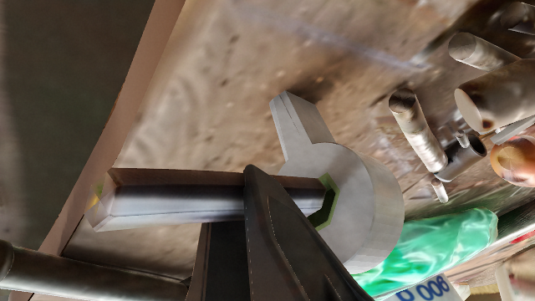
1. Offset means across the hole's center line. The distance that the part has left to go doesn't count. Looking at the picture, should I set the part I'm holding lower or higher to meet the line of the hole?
lower
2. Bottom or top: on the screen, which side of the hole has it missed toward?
top
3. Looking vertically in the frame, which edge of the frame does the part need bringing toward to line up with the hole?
The bottom edge
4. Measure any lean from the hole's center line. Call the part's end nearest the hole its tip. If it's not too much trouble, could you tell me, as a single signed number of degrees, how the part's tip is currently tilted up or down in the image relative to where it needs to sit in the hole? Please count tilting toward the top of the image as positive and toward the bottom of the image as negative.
+7°
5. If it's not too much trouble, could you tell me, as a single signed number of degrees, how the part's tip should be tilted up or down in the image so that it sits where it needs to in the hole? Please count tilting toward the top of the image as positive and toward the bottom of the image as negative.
-7°
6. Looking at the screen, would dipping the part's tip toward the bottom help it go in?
Yes
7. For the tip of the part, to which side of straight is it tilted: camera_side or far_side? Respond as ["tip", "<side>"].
["tip", "far_side"]
